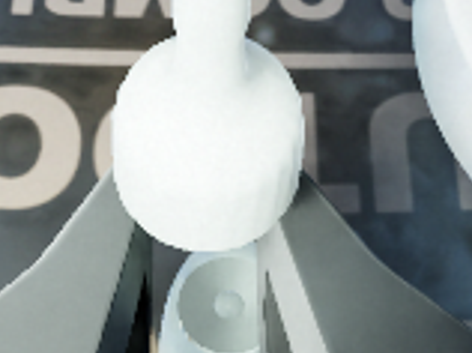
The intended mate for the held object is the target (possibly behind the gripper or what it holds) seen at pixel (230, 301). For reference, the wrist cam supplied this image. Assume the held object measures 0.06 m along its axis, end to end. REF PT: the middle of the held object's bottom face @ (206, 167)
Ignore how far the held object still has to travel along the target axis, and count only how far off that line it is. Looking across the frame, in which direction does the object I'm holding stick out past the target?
To the left.
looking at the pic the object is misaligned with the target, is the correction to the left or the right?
to the right
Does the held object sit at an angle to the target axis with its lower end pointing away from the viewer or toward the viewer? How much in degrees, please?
2 degrees toward
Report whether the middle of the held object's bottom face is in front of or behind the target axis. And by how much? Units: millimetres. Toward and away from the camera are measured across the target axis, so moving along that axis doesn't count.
3.0 mm behind
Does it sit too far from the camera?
Yes.
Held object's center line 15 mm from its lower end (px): (209, 89)
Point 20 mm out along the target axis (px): (239, 251)
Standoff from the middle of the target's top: 35.1 mm
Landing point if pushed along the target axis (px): (199, 276)
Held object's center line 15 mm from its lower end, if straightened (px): (211, 94)
